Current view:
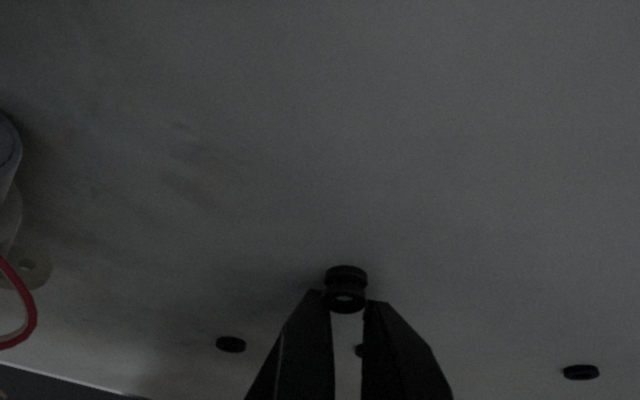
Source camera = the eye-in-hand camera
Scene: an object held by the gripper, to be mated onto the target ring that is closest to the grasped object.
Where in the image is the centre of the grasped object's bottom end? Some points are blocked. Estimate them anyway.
(344, 294)
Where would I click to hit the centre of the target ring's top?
(345, 283)
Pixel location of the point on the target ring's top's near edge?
(346, 273)
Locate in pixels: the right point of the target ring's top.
(367, 285)
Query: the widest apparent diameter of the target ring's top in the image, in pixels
44 px
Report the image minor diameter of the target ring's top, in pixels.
20 px
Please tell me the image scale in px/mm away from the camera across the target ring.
2.1
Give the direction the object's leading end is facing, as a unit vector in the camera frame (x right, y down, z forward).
[0.06, -0.71, 0.71]
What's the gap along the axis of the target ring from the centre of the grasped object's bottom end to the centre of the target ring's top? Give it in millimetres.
1.7 mm
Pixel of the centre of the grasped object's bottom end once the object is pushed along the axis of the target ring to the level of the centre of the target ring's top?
(344, 287)
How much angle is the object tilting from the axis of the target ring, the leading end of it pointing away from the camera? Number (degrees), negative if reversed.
7
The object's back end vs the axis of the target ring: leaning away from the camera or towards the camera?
Towards
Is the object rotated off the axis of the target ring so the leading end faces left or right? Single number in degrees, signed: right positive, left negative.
-1
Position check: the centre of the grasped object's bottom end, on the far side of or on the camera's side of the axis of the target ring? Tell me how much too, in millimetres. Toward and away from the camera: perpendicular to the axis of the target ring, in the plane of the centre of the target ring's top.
Far side, 1.6 mm
